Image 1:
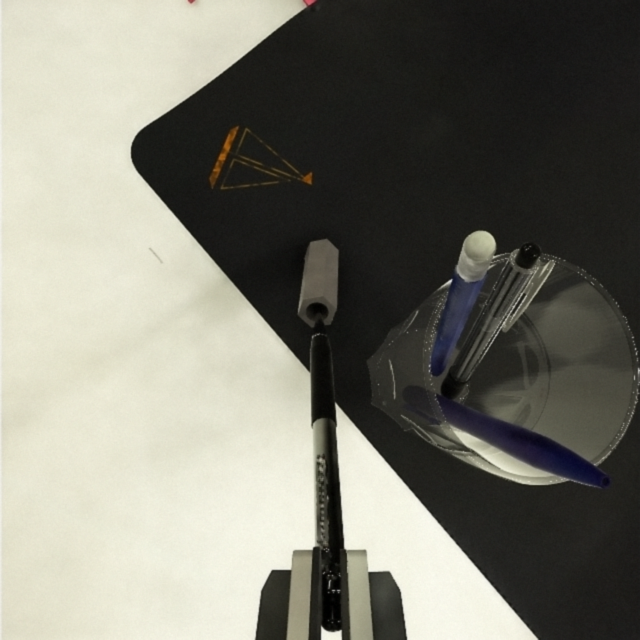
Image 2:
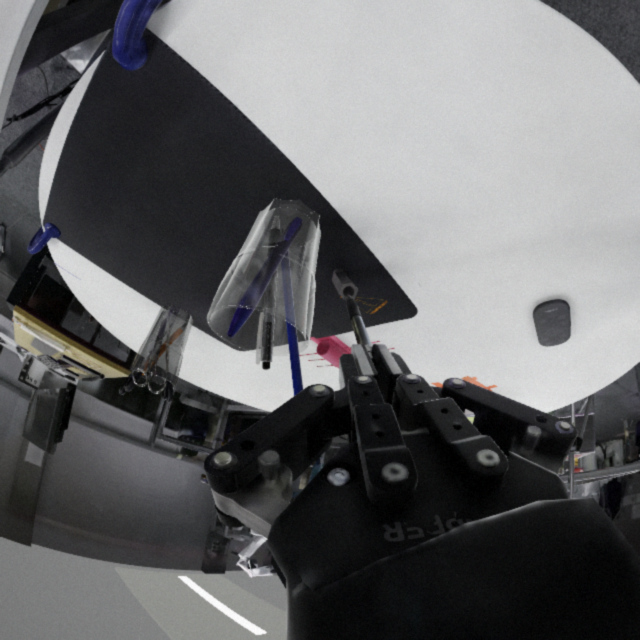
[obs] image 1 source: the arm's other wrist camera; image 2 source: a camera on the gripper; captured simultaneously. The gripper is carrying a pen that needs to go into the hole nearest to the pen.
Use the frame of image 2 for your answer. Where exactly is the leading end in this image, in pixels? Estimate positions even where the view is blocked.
[348, 295]
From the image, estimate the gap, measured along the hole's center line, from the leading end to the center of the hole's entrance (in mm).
4.8 mm
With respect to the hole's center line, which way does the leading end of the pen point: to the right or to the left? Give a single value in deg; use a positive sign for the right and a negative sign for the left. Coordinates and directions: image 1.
-4
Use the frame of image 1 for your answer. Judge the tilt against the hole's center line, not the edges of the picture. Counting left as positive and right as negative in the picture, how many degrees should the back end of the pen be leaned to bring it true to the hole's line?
4°
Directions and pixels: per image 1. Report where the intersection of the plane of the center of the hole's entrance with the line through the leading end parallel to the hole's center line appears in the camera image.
[319, 308]
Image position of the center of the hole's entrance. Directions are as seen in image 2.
[348, 291]
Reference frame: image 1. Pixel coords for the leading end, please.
[318, 314]
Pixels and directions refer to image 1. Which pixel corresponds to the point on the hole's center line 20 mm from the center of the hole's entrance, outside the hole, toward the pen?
[314, 338]
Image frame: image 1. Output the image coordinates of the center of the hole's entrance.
[317, 312]
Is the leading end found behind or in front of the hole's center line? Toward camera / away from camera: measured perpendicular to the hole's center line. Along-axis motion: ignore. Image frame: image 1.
in front
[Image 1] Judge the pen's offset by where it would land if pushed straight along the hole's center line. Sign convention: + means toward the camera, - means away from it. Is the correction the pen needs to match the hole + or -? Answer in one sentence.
The correction is -.
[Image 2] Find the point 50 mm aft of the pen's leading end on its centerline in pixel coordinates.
[353, 312]
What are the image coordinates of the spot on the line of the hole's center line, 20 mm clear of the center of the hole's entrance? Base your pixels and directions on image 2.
[352, 297]
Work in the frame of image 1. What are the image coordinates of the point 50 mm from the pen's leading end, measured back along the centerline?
[322, 390]
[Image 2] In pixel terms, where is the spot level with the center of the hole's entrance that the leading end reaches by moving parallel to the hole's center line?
[347, 294]
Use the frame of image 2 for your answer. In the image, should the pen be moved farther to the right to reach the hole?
Yes
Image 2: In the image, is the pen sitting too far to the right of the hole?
No
